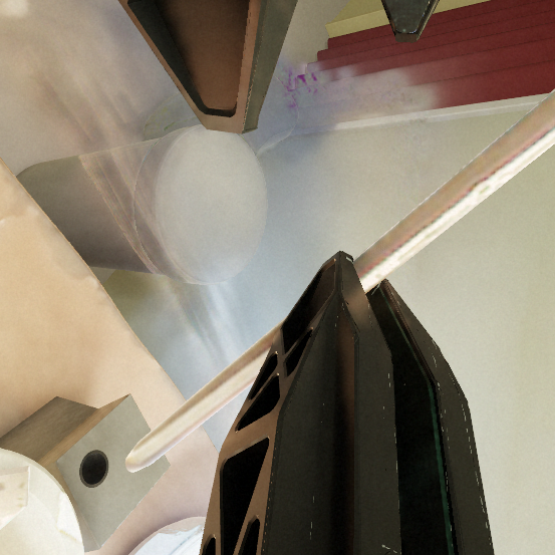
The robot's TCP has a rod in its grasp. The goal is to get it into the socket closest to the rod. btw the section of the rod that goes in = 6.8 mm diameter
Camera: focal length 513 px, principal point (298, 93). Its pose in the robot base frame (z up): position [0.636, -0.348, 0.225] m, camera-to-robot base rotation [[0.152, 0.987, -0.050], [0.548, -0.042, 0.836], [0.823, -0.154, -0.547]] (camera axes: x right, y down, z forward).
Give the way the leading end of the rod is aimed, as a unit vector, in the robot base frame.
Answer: [0.56, -0.03, -0.83]
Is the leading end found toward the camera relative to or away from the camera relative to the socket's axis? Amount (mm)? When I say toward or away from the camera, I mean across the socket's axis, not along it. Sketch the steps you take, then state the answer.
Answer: Leading end at (132, 462), socket at (94, 468)
Gap along the axis ≈ 31.9 mm
Pushed straight in, it lands at (79, 481)
Its miss has a component of 16.2 px toward the camera
Scale that way ≈ 3.11 px/mm
Offset = 16.2 / 3.11 = 5.2 mm
Answer: Toward, 5.2 mm
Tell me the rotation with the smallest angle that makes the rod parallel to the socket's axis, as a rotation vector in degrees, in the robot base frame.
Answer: [1, 10, 1]
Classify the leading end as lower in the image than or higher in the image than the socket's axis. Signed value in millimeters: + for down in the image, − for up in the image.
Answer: +2.1
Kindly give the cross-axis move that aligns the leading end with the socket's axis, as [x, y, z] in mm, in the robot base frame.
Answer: [-0.5, 5.6, -0.2]
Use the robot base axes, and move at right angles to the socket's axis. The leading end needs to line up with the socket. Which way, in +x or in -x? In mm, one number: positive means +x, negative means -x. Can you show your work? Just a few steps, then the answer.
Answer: Move down in the image ≈ -2.1 mm, along [0.88, -0.28, 0.39]
Move away from the camera ≈ 5.2 mm, along [0.25, 0.96, 0.11]
x: -2.1 × 0.88 + 5.2 × 0.25 = -0.5 mm
Answer: -0.5
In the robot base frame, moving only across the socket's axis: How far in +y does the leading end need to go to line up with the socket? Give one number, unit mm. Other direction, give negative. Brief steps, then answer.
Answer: Move down in the image ≈ -2.1 mm, along [0.88, -0.28, 0.39]
Move away from the camera ≈ 5.2 mm, along [0.25, 0.96, 0.11]
y: -2.1 × -0.28 + 5.2 × 0.96 = 5.6 mm
Answer: +5.6
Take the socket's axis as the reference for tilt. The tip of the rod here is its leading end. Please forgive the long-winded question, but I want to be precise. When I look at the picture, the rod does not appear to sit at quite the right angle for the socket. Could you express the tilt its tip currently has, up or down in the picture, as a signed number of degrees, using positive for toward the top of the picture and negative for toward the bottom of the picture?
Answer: -10°
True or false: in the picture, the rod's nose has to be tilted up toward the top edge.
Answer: True
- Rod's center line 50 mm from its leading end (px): (227, 384)
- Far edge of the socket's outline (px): (106, 464)
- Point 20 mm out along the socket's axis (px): (126, 456)
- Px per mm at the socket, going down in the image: 3.6
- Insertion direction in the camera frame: [-0.69, 0.54, 0.48]
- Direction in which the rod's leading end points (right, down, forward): [-0.61, 0.68, 0.40]
